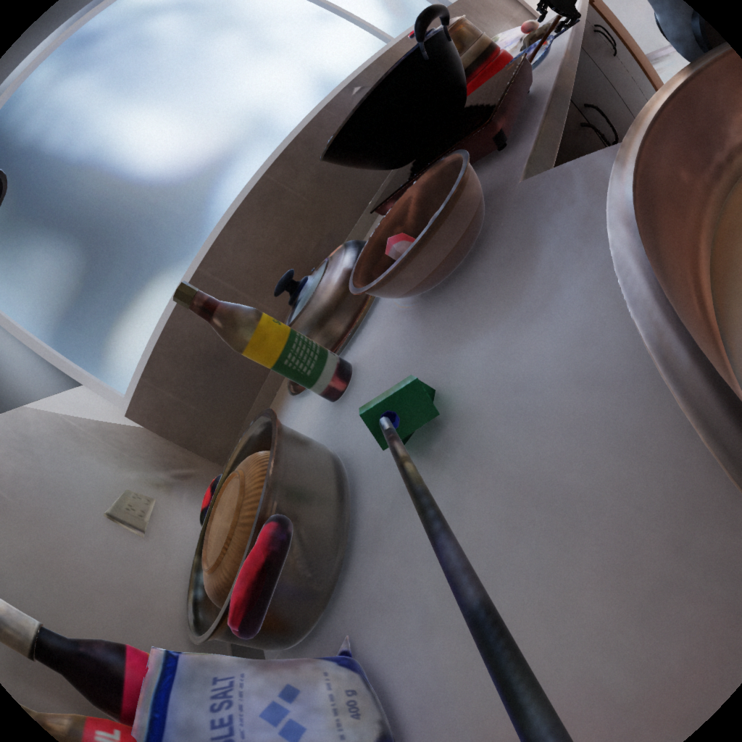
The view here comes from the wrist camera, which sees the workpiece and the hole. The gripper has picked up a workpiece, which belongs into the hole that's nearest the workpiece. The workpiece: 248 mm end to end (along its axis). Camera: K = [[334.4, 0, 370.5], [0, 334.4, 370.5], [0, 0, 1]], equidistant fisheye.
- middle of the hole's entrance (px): [389, 420]
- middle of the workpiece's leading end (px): [384, 422]
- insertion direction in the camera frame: [-0.04, -0.06, 1.00]
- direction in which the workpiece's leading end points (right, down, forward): [-0.07, -0.08, 0.99]

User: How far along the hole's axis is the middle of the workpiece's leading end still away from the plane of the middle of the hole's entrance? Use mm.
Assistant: Can't tell exactly from nearly end-on: roughly 0 to 19 mm. A look from the side would help.
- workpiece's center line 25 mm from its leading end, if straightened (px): [388, 431]
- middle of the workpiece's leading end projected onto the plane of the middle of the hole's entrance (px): [383, 420]

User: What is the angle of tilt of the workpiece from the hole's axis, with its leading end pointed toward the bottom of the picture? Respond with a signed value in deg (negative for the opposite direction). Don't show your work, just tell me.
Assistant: -1

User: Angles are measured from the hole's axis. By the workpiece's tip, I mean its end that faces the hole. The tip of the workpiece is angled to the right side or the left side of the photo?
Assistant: It is angled to the left side.

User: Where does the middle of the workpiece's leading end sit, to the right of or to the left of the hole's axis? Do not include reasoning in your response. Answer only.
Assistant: left

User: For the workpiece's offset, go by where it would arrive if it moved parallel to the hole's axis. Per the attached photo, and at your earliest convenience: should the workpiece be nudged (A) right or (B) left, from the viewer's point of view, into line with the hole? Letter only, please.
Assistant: A

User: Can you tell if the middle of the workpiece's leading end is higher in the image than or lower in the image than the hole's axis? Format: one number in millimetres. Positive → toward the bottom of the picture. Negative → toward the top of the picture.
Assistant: -0.4
